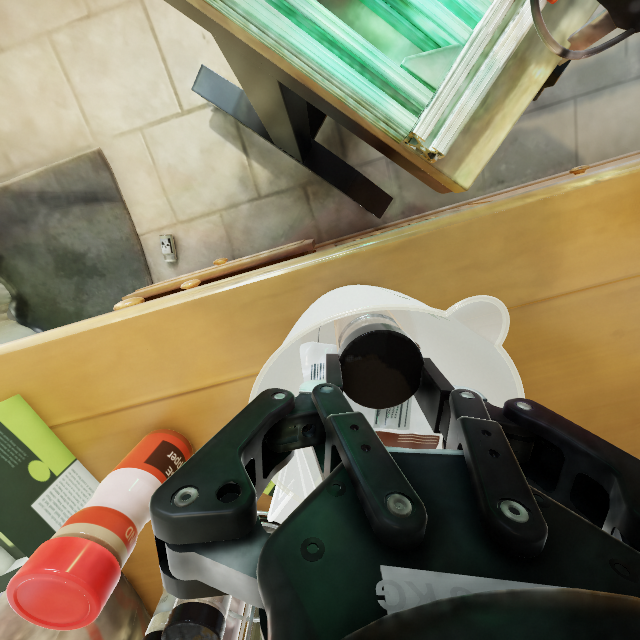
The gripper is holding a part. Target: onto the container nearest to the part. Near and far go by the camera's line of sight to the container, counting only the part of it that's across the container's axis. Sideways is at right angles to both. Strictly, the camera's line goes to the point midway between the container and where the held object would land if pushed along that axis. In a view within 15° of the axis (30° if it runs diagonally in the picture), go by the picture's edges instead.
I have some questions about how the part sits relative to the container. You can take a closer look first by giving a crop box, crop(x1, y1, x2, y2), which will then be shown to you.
crop(330, 300, 460, 430)
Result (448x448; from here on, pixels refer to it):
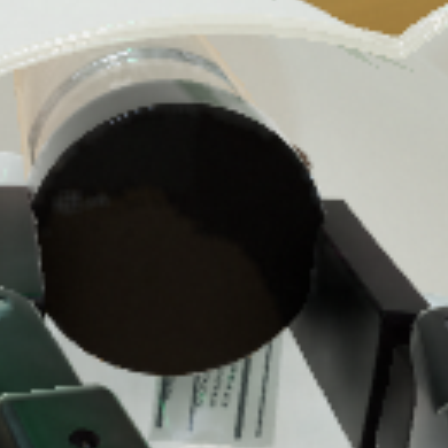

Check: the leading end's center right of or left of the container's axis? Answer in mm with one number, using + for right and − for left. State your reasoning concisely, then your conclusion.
Leading end at (162, 212), container at (148, 167)
Gap along the axis ≈ 16.7 mm
Pushed straight on, it lands at (146, 171)
Its miss has a component of 3.2 px left
Scale that way ≈ 5.78 px/mm
Offset = 3.2 / 5.78 = 0.6 mm
=> -0.6

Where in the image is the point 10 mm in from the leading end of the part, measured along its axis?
(173, 240)

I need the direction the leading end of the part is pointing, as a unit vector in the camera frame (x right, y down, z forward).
[0.02, -0.28, 0.96]

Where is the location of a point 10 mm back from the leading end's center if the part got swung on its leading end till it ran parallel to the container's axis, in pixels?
(173, 241)
